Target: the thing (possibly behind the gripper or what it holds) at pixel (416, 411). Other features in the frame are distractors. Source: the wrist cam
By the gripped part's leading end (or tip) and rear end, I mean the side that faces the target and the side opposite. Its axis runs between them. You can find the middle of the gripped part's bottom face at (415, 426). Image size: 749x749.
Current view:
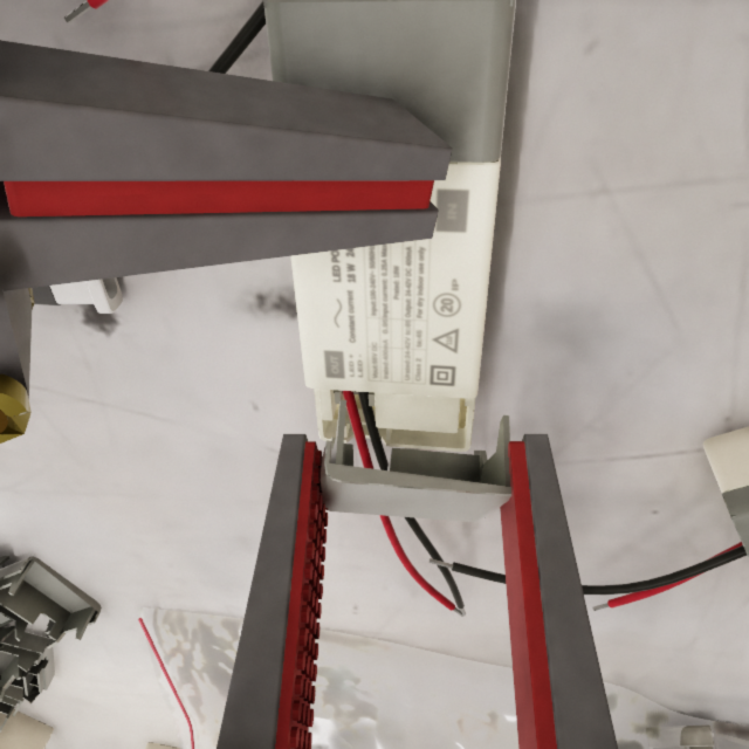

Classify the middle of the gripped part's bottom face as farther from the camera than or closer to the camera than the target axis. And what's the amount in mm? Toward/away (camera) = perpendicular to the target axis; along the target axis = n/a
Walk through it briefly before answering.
Leading end at (415, 426), target at (416, 411)
Gap along the axis ≈ 8.8 mm
Pushed straight on, it lands at (418, 400)
Its miss has a component of 11.0 px closer to the camera
Scale that way ≈ 3.25 px/mm
Offset = 11.0 / 3.25 = 3.4 mm
=> 3.4 mm closer
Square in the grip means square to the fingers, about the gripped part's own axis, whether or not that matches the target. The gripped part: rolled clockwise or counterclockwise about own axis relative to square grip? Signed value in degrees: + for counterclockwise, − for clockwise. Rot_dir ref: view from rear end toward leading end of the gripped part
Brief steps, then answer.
Across its leading end, its midline runs from (335, 418) to (493, 433)
Square in the fingers, that would run from (335, 424) to (496, 427)
So it's rolled about 12° clockwise
=> -12
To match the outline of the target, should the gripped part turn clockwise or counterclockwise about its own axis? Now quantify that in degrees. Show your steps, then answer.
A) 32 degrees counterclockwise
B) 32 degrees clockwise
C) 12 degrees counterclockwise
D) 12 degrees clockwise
Across its leading end, its midline runs from (335, 418) to (493, 433)
Matched to the target, that would run from (335, 424) to (496, 427)
So it's rolled about 12° clockwise
=> C
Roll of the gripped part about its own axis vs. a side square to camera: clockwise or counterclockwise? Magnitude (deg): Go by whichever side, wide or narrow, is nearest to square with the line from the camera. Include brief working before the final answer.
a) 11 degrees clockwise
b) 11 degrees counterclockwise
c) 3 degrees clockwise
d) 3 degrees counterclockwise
Across its leading end, its midline runs from (335, 418) to (493, 433)
Square to the camera, that would run from (335, 424) to (496, 427)
So it's rolled about 11° clockwise
=> a
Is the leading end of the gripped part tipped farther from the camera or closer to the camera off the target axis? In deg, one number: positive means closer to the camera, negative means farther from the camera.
+27
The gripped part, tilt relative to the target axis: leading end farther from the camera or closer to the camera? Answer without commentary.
closer
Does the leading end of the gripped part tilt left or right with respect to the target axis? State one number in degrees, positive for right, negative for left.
-6
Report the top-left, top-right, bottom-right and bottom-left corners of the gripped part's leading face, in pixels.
(340, 399), (509, 415), (478, 448), (331, 435)
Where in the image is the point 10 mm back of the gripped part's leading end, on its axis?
(414, 469)
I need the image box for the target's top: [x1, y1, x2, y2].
[373, 387, 461, 434]
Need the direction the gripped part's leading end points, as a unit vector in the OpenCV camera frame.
[0.04, -0.90, 0.43]
